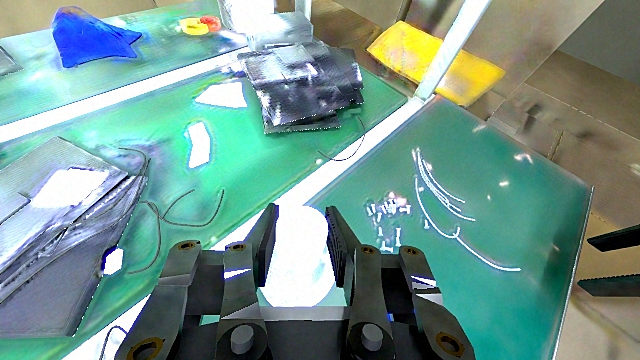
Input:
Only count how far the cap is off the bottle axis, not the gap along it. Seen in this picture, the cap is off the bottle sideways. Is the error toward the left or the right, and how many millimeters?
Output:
Toward the left, 2.1 mm

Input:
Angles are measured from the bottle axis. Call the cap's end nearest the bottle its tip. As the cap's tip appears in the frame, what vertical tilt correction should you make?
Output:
Tip tilted up

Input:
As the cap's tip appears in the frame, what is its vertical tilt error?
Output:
Tip tilted down

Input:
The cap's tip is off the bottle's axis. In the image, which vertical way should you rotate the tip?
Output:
Up
